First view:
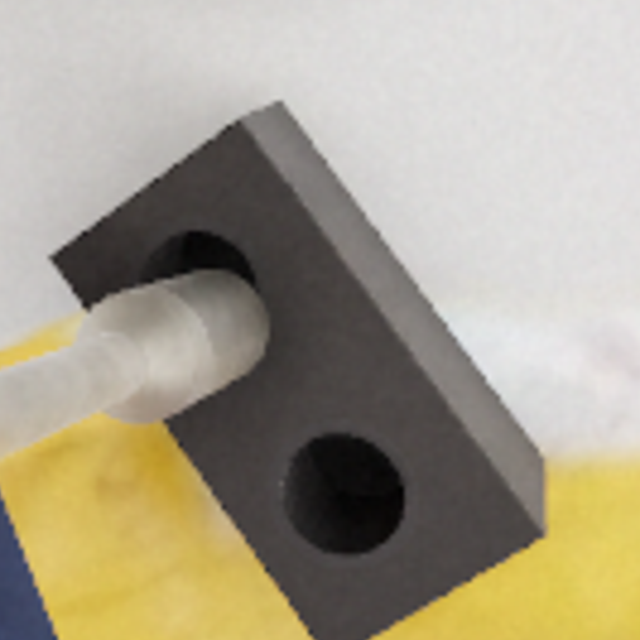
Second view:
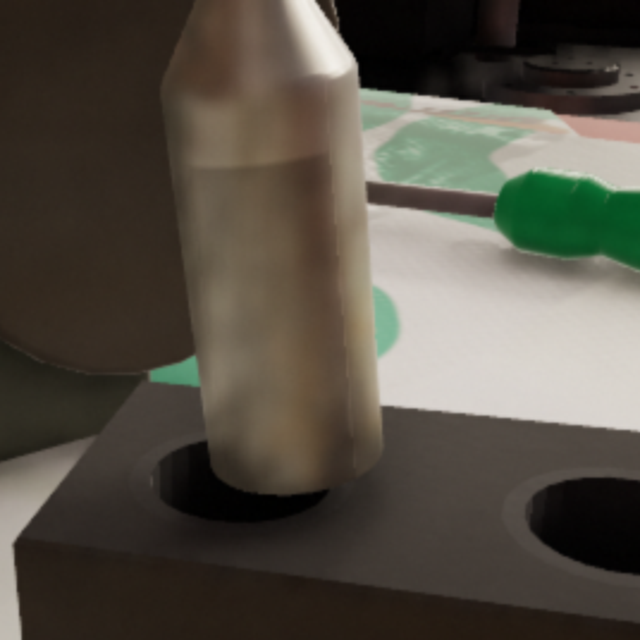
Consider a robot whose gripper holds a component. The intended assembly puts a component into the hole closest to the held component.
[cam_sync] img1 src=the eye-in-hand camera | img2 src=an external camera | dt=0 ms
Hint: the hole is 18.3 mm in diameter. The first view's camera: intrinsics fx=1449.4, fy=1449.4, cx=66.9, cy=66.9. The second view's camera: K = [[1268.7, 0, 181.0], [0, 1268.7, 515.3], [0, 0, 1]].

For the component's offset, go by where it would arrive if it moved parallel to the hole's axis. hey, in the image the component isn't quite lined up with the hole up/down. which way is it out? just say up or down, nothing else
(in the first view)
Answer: down

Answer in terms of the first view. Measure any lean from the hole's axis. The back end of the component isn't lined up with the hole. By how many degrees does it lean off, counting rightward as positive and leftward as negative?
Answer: -5°

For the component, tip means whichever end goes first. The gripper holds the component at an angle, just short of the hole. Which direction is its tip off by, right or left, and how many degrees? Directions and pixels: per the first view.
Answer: Right, 5 degrees

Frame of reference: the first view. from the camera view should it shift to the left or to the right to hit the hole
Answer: to the left

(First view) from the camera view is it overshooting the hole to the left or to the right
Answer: to the right

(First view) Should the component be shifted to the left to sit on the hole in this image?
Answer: Yes

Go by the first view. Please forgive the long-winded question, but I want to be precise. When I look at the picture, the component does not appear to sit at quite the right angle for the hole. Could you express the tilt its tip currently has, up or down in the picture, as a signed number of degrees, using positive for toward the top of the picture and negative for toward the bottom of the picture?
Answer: -5°

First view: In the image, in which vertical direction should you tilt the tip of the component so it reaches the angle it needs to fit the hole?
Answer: Up
